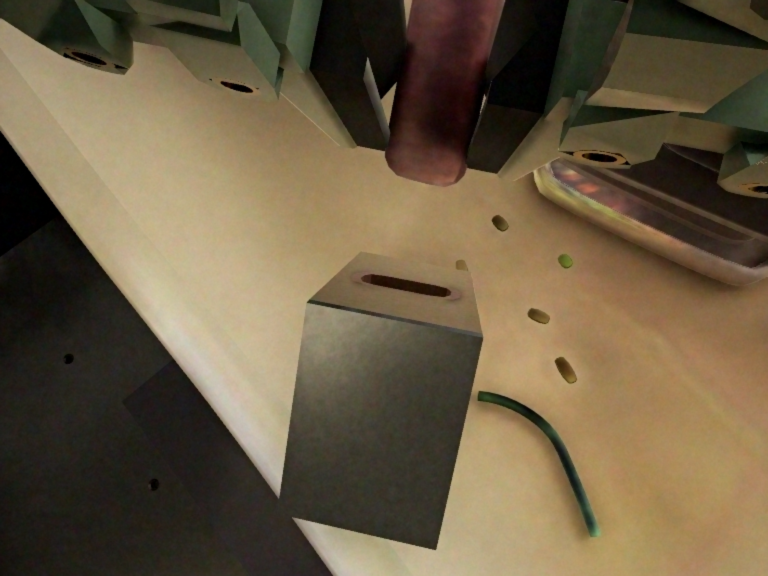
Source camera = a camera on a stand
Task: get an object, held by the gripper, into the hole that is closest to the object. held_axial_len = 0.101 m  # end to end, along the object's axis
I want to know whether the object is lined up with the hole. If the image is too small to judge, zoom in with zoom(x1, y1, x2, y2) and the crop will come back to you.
zoom(210, 0, 610, 400)
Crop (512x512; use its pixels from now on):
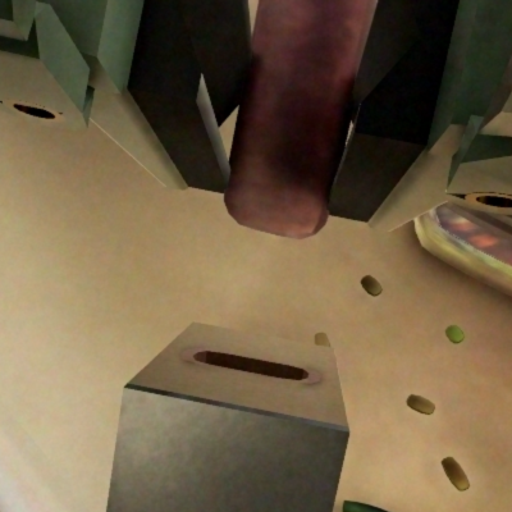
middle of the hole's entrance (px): (251, 365)
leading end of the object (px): (273, 234)
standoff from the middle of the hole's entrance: 24 mm

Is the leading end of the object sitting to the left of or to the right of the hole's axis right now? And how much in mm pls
0 mm
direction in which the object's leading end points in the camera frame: [-0.18, 0.95, 0.24]
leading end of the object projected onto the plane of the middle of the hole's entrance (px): (249, 367)
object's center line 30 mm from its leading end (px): (309, 49)

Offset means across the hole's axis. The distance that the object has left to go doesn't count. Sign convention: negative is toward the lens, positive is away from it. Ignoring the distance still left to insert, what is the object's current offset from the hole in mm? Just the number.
-3
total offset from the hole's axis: 3 mm
